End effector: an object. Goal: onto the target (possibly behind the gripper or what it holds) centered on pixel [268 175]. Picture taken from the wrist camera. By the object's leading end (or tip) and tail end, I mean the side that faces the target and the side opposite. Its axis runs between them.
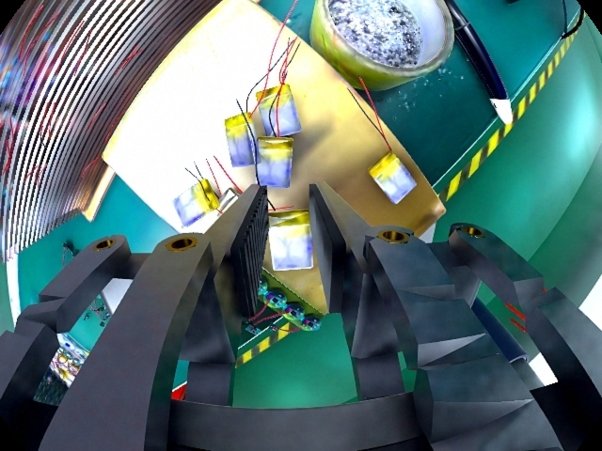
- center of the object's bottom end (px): (263, 189)
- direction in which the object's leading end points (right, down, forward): [-0.05, -0.31, 0.95]
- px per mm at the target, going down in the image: 1.6
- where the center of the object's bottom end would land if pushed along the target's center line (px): (269, 176)

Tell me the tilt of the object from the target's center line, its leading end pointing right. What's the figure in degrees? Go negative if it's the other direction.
0

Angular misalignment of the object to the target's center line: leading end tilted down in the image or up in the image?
down

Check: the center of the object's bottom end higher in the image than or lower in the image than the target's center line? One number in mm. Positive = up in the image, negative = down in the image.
-1
